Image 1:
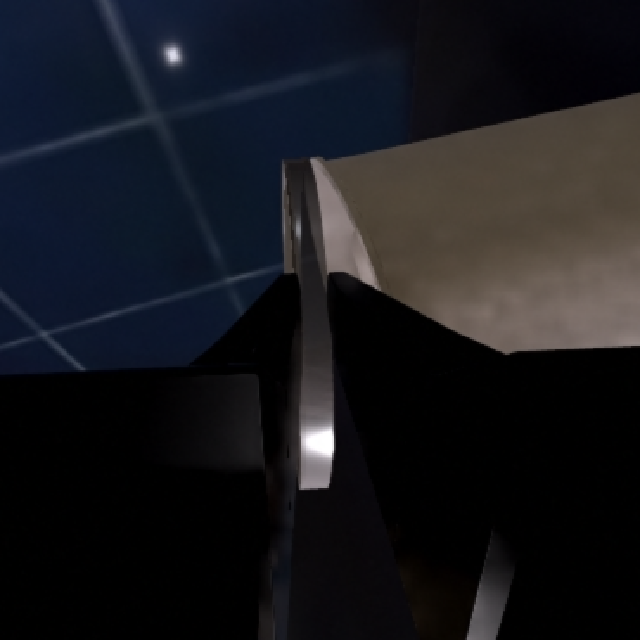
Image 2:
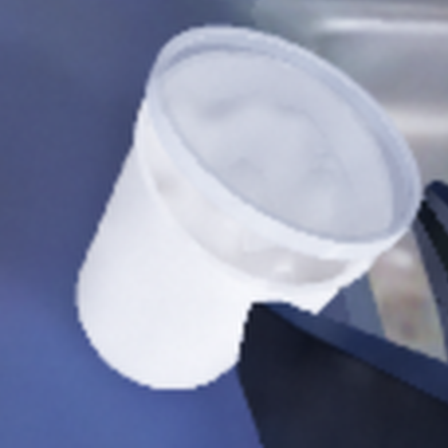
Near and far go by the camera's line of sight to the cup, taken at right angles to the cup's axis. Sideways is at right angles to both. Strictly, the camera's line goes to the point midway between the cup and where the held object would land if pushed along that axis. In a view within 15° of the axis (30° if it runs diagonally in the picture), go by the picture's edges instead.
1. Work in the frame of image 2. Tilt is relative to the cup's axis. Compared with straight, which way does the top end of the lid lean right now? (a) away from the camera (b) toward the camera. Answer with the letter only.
a
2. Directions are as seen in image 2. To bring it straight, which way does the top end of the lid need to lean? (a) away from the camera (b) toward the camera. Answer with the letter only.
b
